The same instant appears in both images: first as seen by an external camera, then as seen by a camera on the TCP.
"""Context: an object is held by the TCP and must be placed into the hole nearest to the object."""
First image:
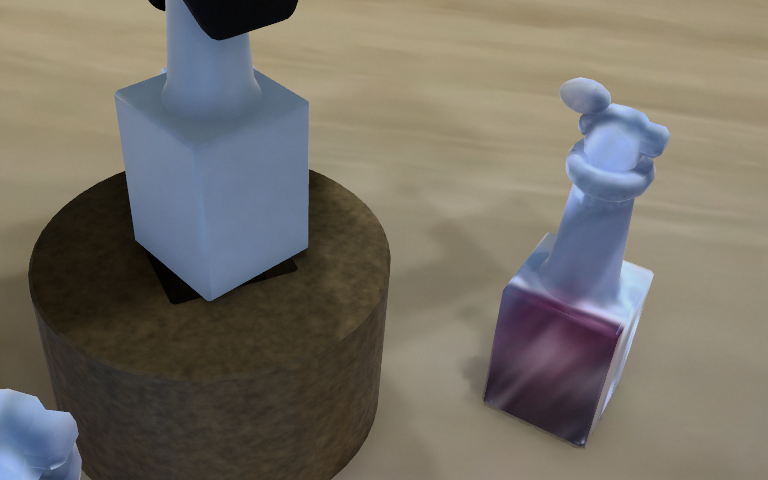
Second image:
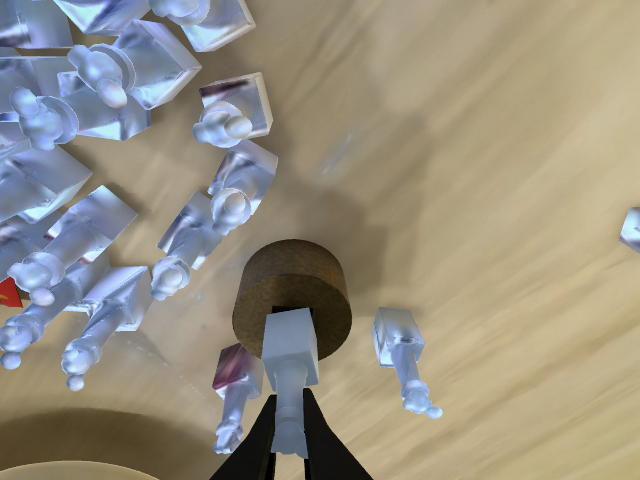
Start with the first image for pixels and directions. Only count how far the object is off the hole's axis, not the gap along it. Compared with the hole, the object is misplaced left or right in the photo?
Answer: Right
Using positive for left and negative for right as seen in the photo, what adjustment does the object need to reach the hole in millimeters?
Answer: +2 mm
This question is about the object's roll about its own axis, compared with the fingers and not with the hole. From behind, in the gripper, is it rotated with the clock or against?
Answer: against
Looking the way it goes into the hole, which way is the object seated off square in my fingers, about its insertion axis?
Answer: Counterclockwise
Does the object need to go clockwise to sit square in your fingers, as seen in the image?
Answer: Yes
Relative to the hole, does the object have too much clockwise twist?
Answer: No.
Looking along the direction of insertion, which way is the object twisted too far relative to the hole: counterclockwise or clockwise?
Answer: counterclockwise
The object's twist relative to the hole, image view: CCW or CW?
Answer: CCW
